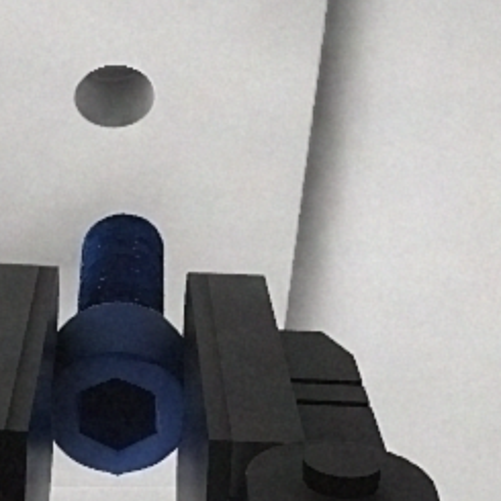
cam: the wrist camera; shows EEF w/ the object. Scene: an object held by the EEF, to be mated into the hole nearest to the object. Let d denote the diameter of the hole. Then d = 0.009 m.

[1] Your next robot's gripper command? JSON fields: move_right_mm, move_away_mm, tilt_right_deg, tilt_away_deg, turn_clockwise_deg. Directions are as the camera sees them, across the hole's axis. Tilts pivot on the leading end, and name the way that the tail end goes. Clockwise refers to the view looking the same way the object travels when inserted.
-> {"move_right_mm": 0.0, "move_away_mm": 2.5, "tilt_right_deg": 3, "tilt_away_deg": 14, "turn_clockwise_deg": 0}
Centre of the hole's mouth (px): (114, 97)
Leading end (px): (123, 246)
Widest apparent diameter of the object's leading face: 81 px
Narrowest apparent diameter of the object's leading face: 70 px
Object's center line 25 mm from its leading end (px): (117, 391)
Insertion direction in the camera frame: [-0.02, -0.58, 0.82]
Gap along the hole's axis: 26.7 mm
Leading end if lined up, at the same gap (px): (123, 263)
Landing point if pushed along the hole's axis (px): (114, 80)
